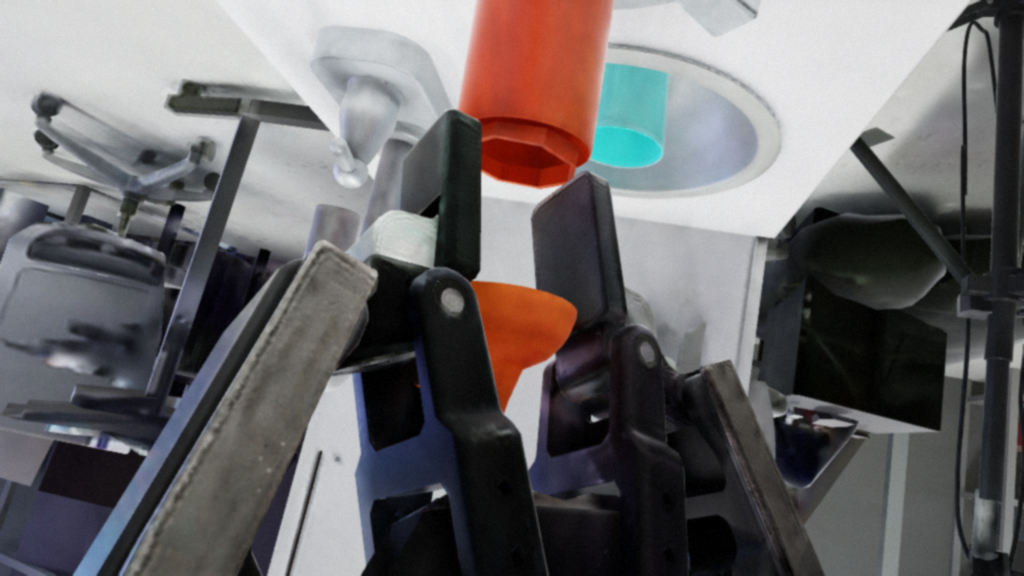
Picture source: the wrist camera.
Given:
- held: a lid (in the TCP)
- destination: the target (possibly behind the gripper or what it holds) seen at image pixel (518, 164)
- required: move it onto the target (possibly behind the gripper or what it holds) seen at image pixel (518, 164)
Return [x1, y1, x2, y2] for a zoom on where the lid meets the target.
[310, 0, 760, 450]
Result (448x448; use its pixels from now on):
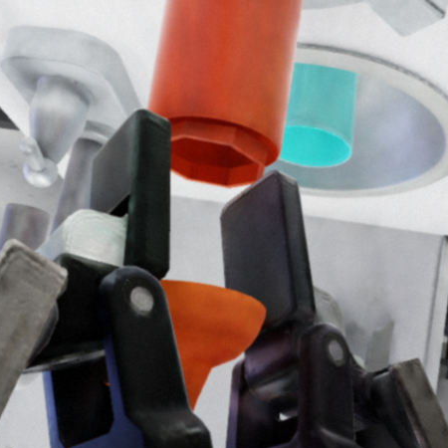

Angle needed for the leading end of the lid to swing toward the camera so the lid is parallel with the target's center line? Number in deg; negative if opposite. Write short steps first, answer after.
Leading end at [183, 303]
10 mm back along its center line: [177, 349]
If it were straight, that would be at [173, 349]
The difference has a component of 0.5 px toward the camera
At about 0.48 px/mm, that's 0.5 / 0.48 = 1.0 mm
Its rear end leans asin(1.0 / 10) = 6° that way, so its leading end points away from the camera
Final answer: 6

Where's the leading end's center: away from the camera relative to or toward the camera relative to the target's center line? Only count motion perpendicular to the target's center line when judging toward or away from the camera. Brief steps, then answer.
Leading end at [183, 303], target at [207, 163]
Gap along the axis ≈ 37.3 mm
Pushed straight on, it lands at [218, 143]
Its miss has a component of 21.8 px toward the camera
Scale that way ≈ 1.73 px/mm
Offset = 21.8 / 1.73 = 12.6 mm
Final answer: Toward

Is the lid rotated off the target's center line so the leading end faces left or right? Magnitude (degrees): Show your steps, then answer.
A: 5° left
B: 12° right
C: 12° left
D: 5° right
Leading end at [183, 303]
10 mm back along its center line: [177, 349]
If it were straight, that would be at [173, 349]
The difference has a component of 4.3 px right
At about 4.79 px/mm, that's 4.3 / 4.79 = 0.9 mm
Its rear end leans asin(0.9 / 10) = 5° that way, so its leading end points left
Final answer: A
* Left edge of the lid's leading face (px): [100, 292]
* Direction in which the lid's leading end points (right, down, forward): [0.11, -0.95, 0.31]
